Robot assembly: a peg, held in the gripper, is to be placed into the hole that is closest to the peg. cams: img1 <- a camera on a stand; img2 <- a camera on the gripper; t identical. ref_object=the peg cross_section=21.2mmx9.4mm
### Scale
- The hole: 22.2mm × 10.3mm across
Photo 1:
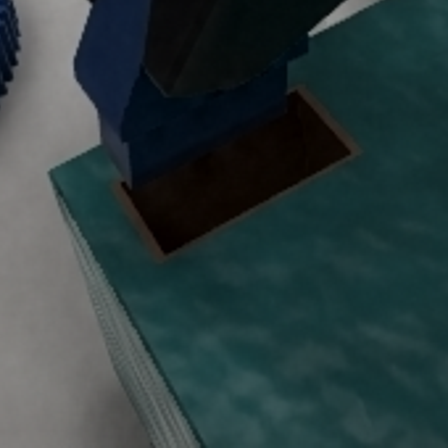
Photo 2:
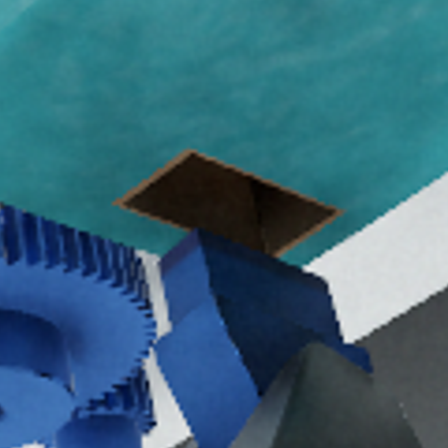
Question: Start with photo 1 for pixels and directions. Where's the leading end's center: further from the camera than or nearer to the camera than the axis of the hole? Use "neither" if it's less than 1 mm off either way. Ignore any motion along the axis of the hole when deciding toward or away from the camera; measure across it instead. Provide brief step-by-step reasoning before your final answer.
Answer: Photo 1: leading end at (194, 129), hole at (234, 168)
Photo 2: leading end at (244, 270), hole at (232, 208)
Let g be the gap along the axis, d the offset away from photo 1's camera, and s the offset to the right in photo 1
s ≈ -3.2 mm
In photo 1 it looks 4.4 mm out along the axis: 0.62 g + 0.79 d + 0.02 s = 4.4
In photo 2 it looks -0.4 mm across the axis (right is positive): -0.96 d - 0.29 s = -0.4
Solving: g = 5.4 mm, d = 1.4 mm
Answer: further

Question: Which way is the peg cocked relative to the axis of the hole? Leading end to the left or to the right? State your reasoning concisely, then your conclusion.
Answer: Leading end at (194, 129)
10 mm back along its center line: (192, 63)
If it were straight, that would be at (179, 62)
The difference has a component of 12.0 px to the right
At about 10.21 px/mm, that's 12.0 / 10.21 = 1.2 mm
Its back end leans asin(1.2 / 10) = 7° that way, so its leading end points to the left
Answer: left

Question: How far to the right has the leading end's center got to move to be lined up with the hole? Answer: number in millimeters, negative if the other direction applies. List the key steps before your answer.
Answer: Leading end at (194, 129), hole at (234, 168)
Gap along the axis ≈ 5.5 mm
Pushed straight in, it lands at (202, 163)
Its miss has a component of 30.9 px to the left
Scale that way ≈ 9.53 px/mm
Offset = 30.9 / 9.53 = 3.2 mm
Answer: 3.2

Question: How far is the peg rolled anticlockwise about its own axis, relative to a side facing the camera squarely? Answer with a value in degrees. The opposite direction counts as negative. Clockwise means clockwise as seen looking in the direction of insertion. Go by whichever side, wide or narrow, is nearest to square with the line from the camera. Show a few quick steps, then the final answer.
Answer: Across its leading end, its midline runs from (116, 168) to (268, 92)
Square to the camera, that would run from (105, 130) to (285, 128)
So it's rolled about 31° anticlockwise
Answer: 31

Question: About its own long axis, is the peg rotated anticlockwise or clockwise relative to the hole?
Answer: anticlockwise

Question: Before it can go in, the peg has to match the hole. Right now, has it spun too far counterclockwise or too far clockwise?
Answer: counterclockwise
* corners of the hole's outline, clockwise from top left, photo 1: (119, 182), (296, 89), (352, 153), (165, 255)
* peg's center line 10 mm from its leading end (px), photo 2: (262, 349)
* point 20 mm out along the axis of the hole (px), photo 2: (273, 379)
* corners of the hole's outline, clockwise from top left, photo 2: (121, 204), (192, 153), (337, 211), (268, 257)
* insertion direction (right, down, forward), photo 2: [-0.20, -0.74, 0.64]
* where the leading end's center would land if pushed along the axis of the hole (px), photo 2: (233, 225)
